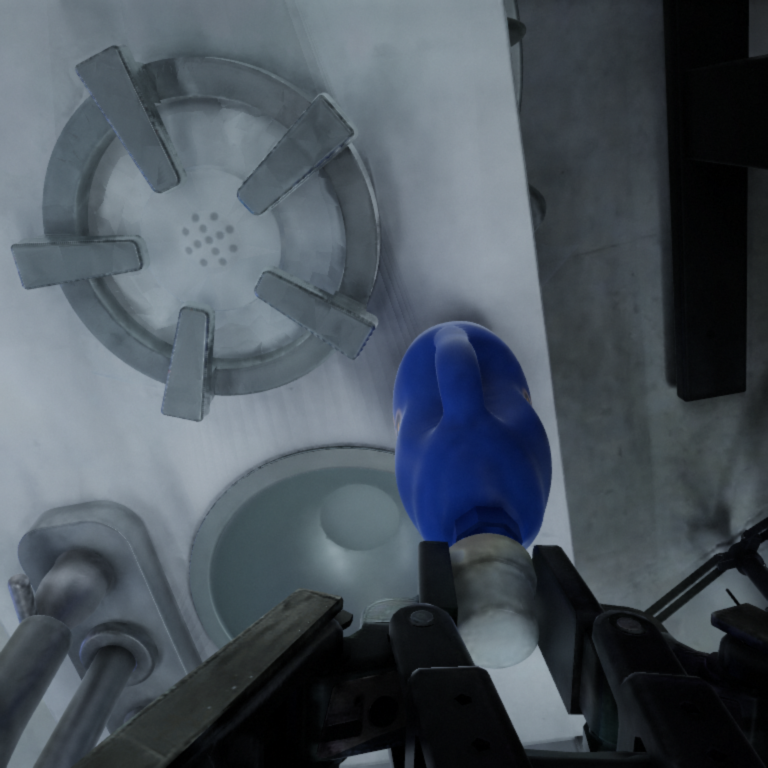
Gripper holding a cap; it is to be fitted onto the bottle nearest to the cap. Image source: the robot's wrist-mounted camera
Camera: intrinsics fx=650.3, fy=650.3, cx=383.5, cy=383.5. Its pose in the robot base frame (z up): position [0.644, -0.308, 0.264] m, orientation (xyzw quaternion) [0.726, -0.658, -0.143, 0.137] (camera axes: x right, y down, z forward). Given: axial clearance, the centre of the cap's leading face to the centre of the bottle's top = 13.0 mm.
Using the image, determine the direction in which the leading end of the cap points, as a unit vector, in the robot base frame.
[0.01, 0.00, -1.00]
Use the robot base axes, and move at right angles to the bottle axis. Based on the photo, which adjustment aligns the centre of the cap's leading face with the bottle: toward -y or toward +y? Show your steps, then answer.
Move to the right ≈ 1.8 mm, along [0.30, -0.95, 0.00]
Move away from the viewer ≈ 3.8 mm, along [-0.95, -0.30, 0.00]
y: 1.8 × -0.95 + 3.8 × -0.3 = -2.8 mm
So: -y
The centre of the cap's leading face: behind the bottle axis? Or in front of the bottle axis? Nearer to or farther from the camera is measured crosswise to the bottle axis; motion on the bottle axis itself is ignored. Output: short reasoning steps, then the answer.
Leading end at (485, 571), bottle at (488, 550)
Gap along the axis ≈ 13.0 mm
Pushed straight on, it lands at (479, 540)
Its miss has a component of 11.1 px toward the viewer
Scale that way ≈ 2.94 px/mm
Offset = 11.1 / 2.94 = 3.8 mm
So: In front
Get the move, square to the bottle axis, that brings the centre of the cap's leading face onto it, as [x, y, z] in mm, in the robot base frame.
[-3.1, -2.9, 0.0]
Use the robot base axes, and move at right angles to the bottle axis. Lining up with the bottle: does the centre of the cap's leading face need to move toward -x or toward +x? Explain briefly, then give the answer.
Move to the right ≈ 1.8 mm, along [0.30, -0.95, 0.00]
Move away from the viewer ≈ 3.8 mm, along [-0.95, -0.30, 0.00]
x: 1.8 × 0.3 + 3.8 × -0.95 = -3.1 mm
So: -x
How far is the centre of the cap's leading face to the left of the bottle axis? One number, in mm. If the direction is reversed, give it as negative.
1.8
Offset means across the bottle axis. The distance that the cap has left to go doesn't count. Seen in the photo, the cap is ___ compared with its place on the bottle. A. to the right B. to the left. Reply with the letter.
B
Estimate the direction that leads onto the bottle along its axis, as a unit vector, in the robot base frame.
[0.00, 0.00, -1.00]
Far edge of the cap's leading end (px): (492, 607)
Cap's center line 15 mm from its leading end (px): (492, 612)
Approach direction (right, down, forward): [0.03, -0.39, 0.92]
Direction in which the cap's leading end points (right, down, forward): [0.03, -0.40, 0.92]
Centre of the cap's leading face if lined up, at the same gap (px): (494, 581)
